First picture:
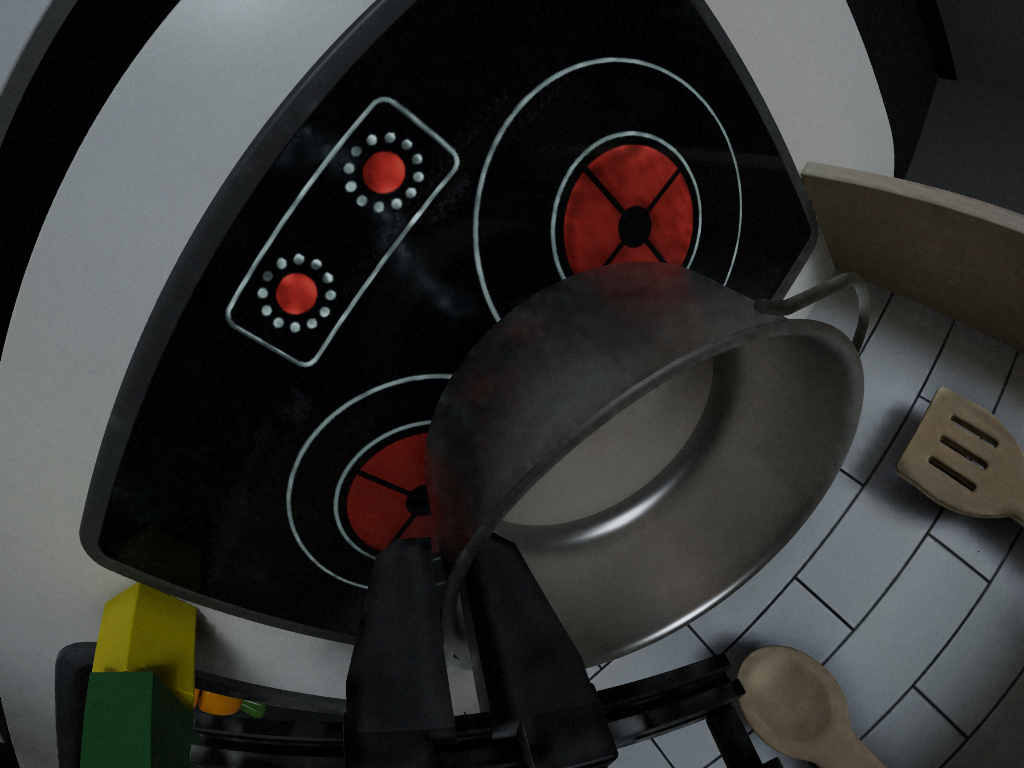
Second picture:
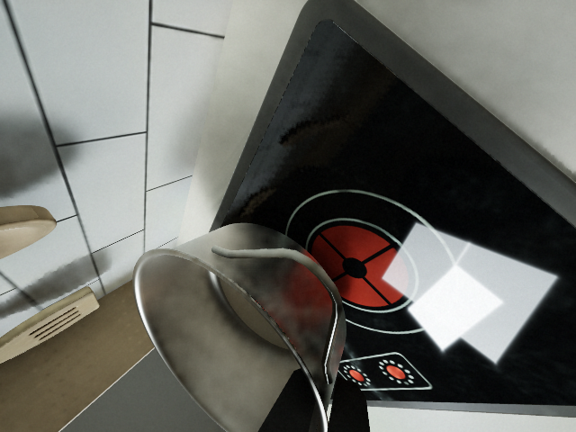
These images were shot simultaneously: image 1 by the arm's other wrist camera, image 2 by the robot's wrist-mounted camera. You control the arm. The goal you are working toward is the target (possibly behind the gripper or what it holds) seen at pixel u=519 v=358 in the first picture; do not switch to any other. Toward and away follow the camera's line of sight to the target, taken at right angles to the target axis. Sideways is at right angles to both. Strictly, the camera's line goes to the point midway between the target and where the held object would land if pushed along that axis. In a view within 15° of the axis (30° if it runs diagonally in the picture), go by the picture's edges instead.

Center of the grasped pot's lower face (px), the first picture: [596, 423]
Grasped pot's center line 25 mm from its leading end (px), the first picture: [637, 477]
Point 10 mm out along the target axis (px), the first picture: [533, 371]
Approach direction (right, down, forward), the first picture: [-0.41, -0.42, 0.81]
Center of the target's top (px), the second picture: [307, 303]
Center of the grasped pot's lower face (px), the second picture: [268, 294]
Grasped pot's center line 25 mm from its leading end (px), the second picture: [245, 321]
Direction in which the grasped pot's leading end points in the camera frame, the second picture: [0.49, -0.34, 0.80]
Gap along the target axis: 0.018 m
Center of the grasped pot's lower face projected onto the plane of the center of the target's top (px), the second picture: [283, 277]
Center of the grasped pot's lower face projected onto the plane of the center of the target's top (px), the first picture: [567, 397]
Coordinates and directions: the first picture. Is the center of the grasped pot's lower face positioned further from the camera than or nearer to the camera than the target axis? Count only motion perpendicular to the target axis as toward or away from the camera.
Further
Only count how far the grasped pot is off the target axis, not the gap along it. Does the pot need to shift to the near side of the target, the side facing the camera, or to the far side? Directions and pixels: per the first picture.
near
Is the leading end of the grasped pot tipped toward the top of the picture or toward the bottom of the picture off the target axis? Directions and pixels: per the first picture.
Up
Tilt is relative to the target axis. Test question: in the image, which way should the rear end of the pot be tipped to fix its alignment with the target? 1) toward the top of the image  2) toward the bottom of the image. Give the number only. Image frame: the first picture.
1
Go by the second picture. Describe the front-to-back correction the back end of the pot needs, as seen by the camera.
Leaning away from the camera
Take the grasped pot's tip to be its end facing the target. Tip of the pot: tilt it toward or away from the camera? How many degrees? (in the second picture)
Toward, 8°
